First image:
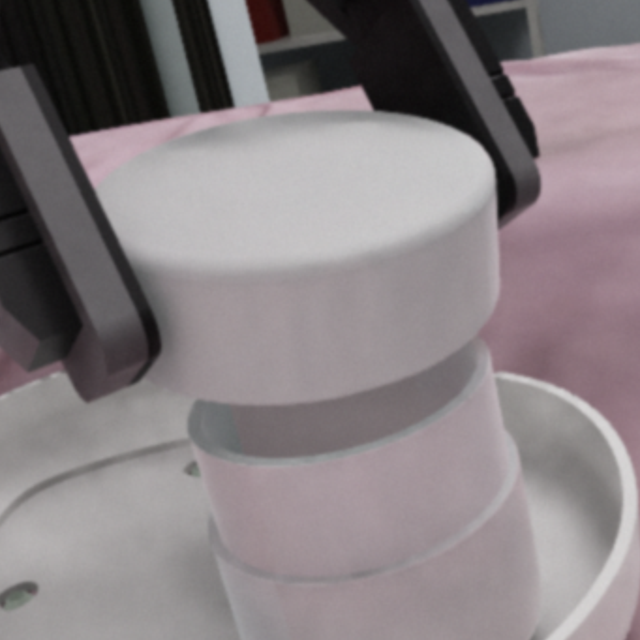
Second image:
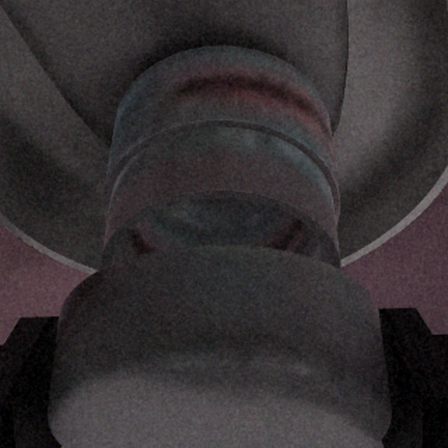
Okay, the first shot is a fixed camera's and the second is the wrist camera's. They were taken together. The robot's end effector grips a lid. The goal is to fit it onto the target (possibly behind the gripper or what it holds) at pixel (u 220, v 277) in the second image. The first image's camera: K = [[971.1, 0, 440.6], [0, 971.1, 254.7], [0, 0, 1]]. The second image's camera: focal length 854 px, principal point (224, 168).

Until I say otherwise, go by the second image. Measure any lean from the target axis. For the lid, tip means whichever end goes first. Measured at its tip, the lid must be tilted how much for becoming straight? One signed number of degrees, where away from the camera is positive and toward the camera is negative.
+10°

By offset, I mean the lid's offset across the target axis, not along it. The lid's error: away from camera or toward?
Toward the camera.

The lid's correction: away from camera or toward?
Away from the camera.
